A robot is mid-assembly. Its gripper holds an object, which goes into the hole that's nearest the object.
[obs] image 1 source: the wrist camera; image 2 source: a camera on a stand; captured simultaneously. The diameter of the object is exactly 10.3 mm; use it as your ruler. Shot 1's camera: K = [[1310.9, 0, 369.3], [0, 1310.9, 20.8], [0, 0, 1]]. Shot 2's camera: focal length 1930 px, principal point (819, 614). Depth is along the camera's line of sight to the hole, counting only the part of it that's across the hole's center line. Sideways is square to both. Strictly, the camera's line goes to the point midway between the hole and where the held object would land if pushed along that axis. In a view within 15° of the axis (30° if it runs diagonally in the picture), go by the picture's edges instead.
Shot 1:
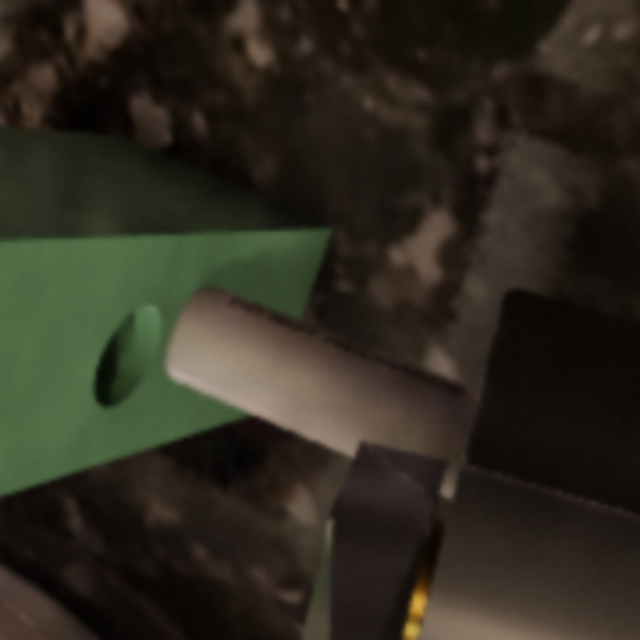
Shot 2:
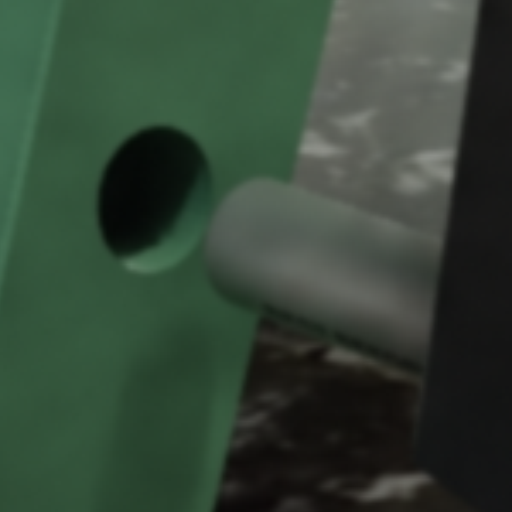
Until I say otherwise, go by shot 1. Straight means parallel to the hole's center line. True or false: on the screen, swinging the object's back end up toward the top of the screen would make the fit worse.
True
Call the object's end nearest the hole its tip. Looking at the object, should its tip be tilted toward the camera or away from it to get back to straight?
away
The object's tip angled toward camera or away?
toward
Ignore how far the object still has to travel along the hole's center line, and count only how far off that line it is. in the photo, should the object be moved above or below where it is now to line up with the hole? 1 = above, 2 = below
2
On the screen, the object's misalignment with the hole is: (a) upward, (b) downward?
(a) upward
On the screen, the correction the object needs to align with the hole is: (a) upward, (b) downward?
(b) downward
